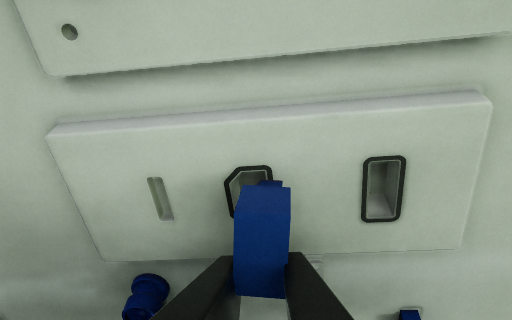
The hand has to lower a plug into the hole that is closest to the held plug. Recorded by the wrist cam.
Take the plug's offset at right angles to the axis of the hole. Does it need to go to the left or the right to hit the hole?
left

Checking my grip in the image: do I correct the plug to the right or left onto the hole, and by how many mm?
Left, 4.6 mm

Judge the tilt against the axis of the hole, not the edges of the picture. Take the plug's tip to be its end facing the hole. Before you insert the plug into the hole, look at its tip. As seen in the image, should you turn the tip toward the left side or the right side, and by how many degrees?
The left side, 2.4 degrees

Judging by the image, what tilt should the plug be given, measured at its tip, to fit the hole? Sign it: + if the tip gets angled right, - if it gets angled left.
-2.4°

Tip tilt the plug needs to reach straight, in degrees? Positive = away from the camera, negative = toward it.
-14.7°

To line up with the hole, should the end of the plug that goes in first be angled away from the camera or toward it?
toward
